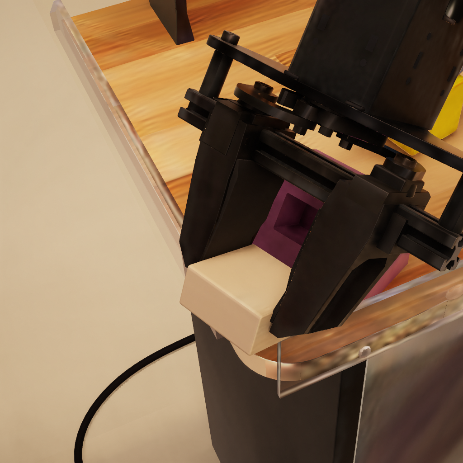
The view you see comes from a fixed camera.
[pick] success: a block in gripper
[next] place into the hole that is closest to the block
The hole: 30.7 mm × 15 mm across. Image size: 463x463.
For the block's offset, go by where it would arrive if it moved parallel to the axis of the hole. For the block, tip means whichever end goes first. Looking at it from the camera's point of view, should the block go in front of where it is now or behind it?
behind

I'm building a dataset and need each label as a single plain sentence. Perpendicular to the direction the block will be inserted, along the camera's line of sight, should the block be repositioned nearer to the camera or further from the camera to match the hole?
It should be repositioned further from the camera.

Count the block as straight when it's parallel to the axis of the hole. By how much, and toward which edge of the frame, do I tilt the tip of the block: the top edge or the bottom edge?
4° toward the bottom edge

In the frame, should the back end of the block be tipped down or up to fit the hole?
up

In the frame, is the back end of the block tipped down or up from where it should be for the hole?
down

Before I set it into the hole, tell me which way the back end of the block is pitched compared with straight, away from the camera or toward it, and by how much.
Away from the camera by 8°

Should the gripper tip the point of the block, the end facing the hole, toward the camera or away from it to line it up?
Away from it

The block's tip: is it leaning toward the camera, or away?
toward

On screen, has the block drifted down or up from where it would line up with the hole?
Down

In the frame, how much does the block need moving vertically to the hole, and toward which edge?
15.5 mm, toward the top edge

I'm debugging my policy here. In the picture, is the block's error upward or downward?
Downward
